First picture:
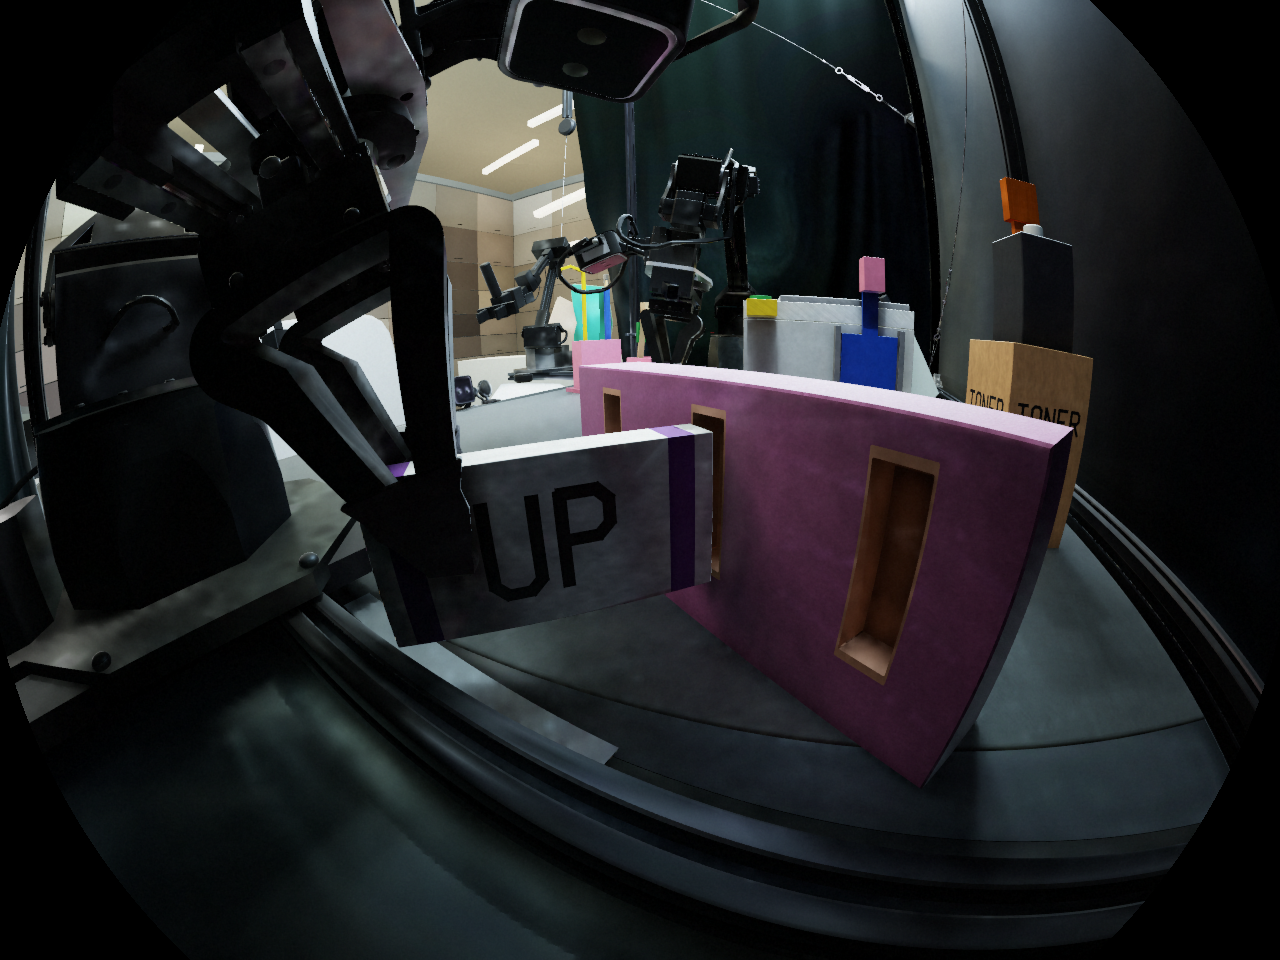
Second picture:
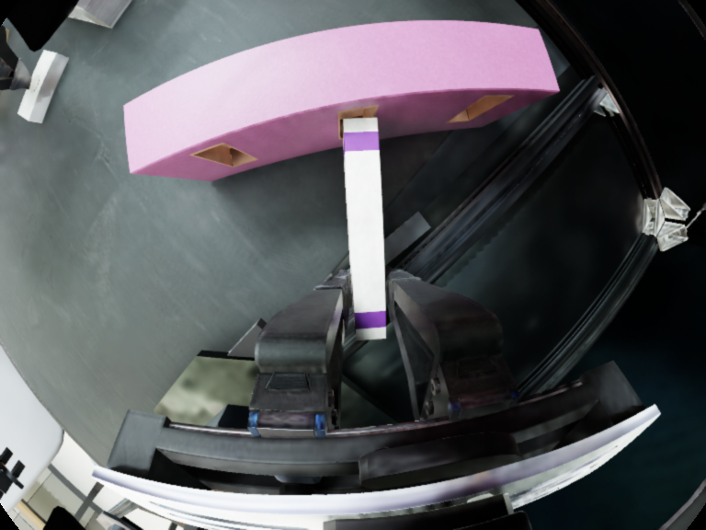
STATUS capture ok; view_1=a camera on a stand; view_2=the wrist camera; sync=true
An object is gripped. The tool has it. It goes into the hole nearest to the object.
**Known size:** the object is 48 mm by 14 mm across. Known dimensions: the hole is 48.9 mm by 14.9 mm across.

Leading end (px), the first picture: (701, 504)
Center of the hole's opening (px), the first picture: (706, 493)
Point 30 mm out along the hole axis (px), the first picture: (620, 514)
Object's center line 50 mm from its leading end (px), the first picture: (539, 534)
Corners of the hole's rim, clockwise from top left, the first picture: (692, 412), (724, 419), (718, 572), (691, 555)
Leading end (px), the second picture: (357, 130)
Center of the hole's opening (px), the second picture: (355, 125)
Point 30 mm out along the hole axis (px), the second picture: (368, 185)
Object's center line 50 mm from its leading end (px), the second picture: (362, 231)
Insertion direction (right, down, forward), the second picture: [-0.21, -0.95, -0.22]
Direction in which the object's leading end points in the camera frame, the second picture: [-0.06, -0.97, -0.23]
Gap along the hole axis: 0.23 cm
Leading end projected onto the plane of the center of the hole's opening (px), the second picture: (356, 126)
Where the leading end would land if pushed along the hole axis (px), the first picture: (707, 502)

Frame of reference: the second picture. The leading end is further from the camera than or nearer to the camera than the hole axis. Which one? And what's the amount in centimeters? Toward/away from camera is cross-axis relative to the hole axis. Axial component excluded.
Further, 0.28 cm

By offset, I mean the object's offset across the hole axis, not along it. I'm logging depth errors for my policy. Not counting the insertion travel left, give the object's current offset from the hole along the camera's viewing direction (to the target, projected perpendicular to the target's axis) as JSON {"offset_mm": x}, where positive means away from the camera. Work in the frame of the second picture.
{"offset_mm": 2.8}

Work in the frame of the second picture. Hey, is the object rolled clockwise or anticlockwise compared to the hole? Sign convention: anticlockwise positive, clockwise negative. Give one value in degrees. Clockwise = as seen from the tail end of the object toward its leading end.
0

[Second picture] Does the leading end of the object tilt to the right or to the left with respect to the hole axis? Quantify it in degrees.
Right, 9 degrees

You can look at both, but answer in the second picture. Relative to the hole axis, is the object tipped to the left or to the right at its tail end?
Left

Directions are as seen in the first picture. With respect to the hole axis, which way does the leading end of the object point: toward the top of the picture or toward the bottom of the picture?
Down

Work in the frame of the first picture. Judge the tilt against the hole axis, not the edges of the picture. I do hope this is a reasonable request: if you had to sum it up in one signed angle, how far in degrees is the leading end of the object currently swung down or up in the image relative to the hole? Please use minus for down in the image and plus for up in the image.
-3°

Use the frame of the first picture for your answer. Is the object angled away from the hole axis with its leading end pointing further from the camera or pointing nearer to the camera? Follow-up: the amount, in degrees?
Nearer, 8 degrees

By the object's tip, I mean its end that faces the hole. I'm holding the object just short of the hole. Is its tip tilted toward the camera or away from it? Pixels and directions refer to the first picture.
Toward the camera.
